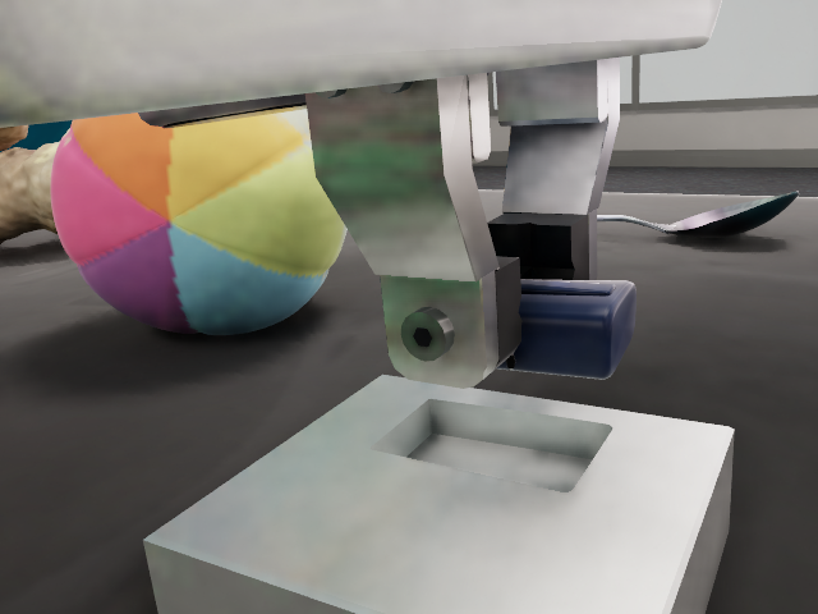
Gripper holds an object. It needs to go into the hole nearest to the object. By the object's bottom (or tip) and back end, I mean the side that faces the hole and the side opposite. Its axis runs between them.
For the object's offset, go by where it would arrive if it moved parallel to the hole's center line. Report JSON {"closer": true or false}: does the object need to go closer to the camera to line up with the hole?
{"closer": true}

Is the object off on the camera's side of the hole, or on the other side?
the other side

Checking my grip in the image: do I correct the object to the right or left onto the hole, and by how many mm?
Left, 6 mm

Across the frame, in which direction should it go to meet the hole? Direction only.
left

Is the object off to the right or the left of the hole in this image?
The right

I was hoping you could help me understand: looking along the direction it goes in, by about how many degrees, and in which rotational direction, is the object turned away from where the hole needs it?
4° counterclockwise
